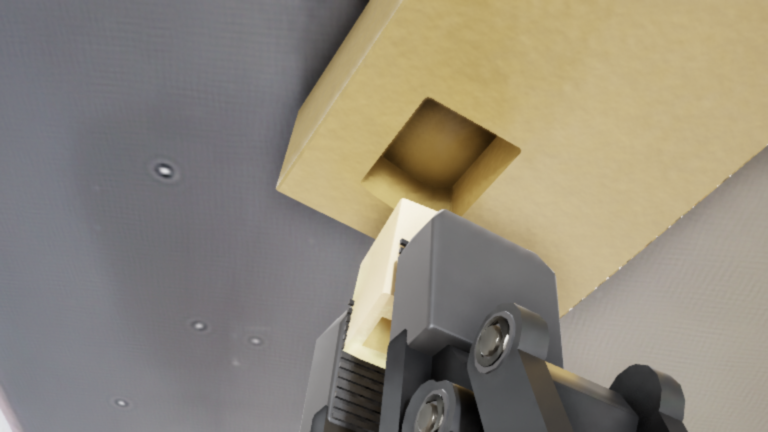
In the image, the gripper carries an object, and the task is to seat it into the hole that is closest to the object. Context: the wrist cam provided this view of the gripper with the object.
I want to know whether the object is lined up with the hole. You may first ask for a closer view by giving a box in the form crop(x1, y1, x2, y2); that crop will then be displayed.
crop(310, 0, 720, 410)
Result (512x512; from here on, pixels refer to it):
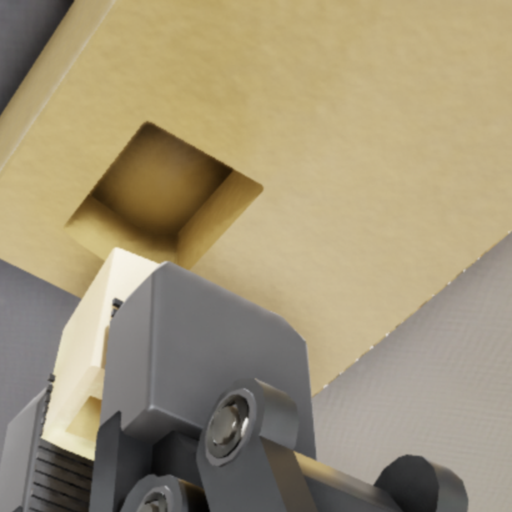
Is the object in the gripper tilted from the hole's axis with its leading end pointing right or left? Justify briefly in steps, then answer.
Leading end at (141, 313)
10 mm back along its center line: (129, 385)
If it were straight, that would be at (135, 381)
The difference has a component of 6.3 px left
At about 9.7 px/mm, that's 6.3 / 9.7 = 0.6 mm
Its tail end leans asin(0.6 / 10) = 3° that way, so its leading end points right
=> Right
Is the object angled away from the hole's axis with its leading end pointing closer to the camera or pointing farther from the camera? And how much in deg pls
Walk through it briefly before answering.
If it were straight, the object would be seen about 44° from end-on
It's seen about 48° from end-on
Its tail end leans 48 - 44 = 4° farther from the camera, so its leading end points closer to the camera
=> Closer, 4°
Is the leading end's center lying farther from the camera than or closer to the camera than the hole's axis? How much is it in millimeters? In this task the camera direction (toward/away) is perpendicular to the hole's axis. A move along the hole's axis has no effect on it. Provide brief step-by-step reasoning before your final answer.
Leading end at (141, 313), hole at (157, 213)
Gap along the axis ≈ 7.1 mm
Pushed straight in, it lands at (144, 271)
Its miss has a component of 58.7 px farther from the camera
Scale that way ≈ 6.8 px/mm
Offset = 58.7 / 6.8 = 8.6 mm
=> Farther, 8.6 mm
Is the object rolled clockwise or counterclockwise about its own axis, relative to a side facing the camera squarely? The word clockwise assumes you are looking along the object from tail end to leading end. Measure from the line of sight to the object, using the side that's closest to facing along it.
Clockwise
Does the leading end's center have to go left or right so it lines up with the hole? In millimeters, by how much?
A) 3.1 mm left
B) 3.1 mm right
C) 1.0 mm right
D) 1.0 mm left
C
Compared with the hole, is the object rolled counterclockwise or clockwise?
Counterclockwise
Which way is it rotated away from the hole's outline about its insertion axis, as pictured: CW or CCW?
CCW
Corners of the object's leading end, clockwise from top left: (114, 246), (228, 291), (164, 373), (60, 334)
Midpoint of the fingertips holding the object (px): (152, 343)
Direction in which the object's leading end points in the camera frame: [0.15, -0.71, 0.69]
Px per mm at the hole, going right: 9.1
